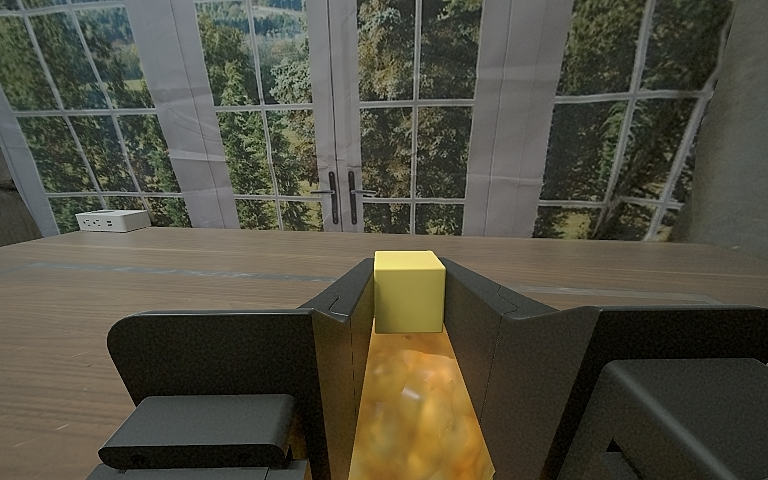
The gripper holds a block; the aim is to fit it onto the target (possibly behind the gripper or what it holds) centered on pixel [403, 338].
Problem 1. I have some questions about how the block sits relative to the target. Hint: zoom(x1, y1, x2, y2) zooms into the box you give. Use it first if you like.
zoom(340, 240, 480, 380)
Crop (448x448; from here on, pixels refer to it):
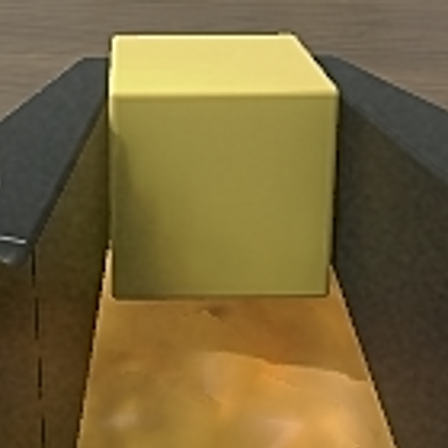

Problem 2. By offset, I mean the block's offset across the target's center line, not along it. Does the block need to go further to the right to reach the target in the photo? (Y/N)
N

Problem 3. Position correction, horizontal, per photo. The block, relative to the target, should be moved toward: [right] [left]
Left

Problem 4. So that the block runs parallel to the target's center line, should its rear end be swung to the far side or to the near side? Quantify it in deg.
Near side, 5°

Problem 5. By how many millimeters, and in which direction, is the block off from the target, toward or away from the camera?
5.8 mm away from the camera

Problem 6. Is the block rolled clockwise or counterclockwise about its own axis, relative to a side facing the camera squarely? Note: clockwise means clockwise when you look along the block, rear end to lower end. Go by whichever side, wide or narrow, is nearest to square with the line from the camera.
Counterclockwise

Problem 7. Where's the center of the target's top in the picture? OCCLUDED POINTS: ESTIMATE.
[204, 314]

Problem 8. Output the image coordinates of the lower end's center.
[210, 247]

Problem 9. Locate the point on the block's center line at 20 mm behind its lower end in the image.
[212, 95]

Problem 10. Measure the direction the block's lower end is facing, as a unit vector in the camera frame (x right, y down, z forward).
[0.00, 0.98, 0.20]

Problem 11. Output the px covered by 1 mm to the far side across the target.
5.3

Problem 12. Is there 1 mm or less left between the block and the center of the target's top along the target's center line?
No

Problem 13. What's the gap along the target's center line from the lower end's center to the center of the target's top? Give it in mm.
5.5 mm

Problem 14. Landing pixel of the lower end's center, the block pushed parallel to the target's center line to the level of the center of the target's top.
[209, 285]

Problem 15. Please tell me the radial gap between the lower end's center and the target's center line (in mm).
5.8 mm
